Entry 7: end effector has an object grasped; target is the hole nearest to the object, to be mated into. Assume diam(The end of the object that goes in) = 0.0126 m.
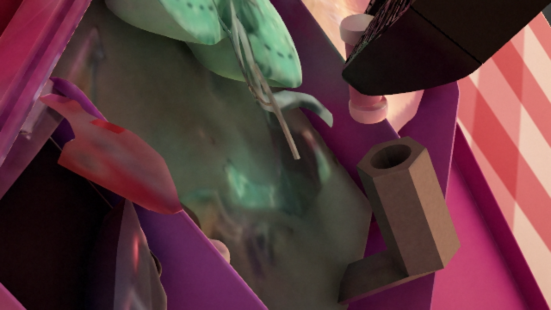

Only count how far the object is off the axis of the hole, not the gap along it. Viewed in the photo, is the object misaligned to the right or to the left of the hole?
Left
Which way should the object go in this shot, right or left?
It should go right.
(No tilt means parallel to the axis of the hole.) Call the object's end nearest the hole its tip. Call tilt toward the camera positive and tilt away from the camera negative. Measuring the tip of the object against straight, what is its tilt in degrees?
-5.6°
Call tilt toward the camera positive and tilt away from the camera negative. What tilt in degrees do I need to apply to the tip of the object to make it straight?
+5.6°
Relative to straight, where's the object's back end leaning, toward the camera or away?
It's leaning toward the camera.
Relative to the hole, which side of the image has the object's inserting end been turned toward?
Left
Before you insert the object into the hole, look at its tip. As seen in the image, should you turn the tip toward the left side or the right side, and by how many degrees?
The right side, 14.6 degrees
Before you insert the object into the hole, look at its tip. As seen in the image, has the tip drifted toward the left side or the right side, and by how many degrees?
The left side, 14.6 degrees
